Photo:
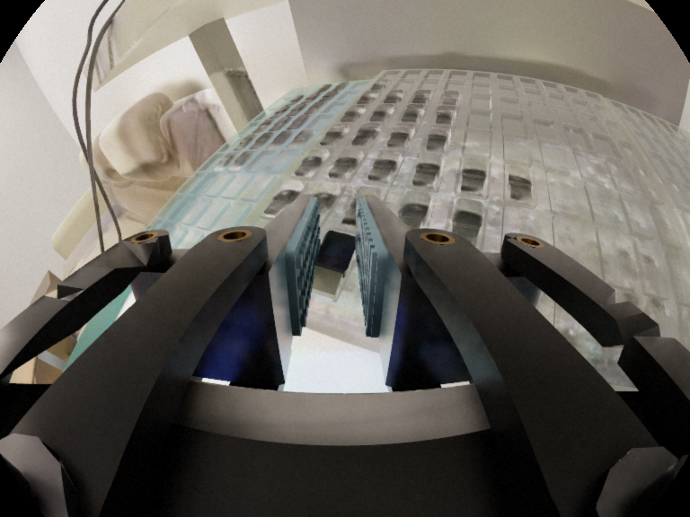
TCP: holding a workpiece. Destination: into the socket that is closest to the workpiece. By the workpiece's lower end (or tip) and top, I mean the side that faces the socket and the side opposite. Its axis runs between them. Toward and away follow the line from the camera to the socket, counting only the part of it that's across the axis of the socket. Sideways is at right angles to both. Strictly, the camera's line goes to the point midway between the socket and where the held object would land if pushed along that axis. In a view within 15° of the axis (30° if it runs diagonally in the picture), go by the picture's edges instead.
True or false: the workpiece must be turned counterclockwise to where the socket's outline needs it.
False
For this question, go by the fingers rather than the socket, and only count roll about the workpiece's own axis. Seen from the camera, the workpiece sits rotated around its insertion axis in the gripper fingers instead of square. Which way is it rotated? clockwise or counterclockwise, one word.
clockwise
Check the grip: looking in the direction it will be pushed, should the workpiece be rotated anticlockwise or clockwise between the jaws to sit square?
It should be rotated anticlockwise between the jaws.
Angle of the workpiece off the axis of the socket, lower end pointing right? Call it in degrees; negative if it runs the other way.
-12
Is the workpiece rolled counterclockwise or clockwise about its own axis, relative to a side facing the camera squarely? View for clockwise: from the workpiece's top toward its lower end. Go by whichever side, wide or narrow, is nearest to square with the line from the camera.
clockwise
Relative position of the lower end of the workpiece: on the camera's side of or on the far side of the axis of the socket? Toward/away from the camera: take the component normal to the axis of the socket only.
camera's side
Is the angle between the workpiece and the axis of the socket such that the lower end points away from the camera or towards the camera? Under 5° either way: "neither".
away
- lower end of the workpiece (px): (332, 267)
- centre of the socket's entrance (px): (331, 264)
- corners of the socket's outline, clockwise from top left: (329, 232), (364, 239), (334, 302), (296, 290)
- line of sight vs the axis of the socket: 39°
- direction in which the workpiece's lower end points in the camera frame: [-0.01, 0.52, 0.85]
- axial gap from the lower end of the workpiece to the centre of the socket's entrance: 4.9 mm
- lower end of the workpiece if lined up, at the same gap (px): (328, 257)
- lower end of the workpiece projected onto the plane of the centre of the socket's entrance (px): (335, 273)
